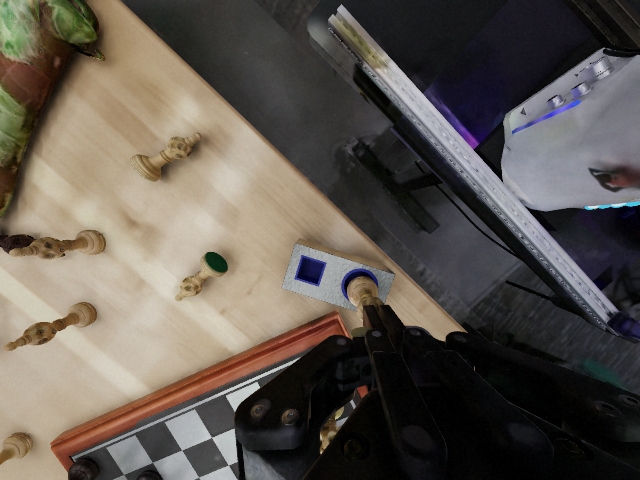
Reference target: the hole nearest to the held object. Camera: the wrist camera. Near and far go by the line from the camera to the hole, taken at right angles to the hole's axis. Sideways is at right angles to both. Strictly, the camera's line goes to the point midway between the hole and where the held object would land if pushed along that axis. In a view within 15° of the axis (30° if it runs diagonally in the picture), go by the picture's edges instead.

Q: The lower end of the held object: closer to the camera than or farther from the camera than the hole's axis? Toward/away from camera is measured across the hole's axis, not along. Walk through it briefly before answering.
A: Leading end at [361, 290], hole at [359, 286]
Gap along the axis ≈ 1.5 mm
Pushed straight in, it lands at [361, 289]
Its miss has a component of 4.1 px farther from the camera
Scale that way ≈ 1.03 px/mm
Offset = 4.1 / 1.03 = 4.0 mm
So: farther

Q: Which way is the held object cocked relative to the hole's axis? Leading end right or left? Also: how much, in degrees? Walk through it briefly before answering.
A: Leading end at [361, 290]
30 mm back along its center line: [368, 303]
If it were straight, that would be at [367, 303]
The difference has a component of 0.1 px right
At about 1.24 px/mm, that's 0.1 / 1.24 = 0.1 mm
Its back end leans asin(0.1 / 30) = 0° that way
So: 0°
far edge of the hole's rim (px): [366, 299]
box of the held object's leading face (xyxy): [346, 275, 377, 304]
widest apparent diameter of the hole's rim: 31 px
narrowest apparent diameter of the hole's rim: 30 px
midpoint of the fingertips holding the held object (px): [375, 317]
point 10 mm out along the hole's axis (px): [361, 289]
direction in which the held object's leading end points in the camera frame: [0.01, -0.14, 0.99]
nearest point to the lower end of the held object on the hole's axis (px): [359, 286]
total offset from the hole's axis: 4.0 mm
